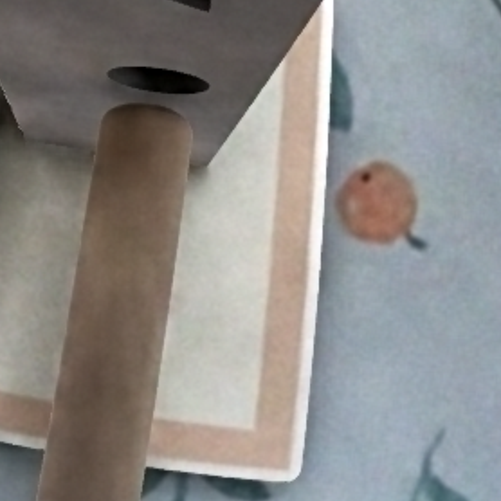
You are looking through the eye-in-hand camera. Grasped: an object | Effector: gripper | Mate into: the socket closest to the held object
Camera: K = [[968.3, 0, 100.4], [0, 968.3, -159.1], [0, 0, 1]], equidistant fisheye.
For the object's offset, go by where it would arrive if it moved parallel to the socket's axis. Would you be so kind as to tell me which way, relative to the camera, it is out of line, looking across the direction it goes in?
Away from the camera
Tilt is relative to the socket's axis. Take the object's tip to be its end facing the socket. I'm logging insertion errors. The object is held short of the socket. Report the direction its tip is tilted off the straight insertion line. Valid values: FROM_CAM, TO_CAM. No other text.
FROM_CAM
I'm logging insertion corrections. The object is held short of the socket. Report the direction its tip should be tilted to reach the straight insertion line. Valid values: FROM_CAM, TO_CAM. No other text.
TO_CAM
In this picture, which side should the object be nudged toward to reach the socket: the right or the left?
It should be nudged toward the right.
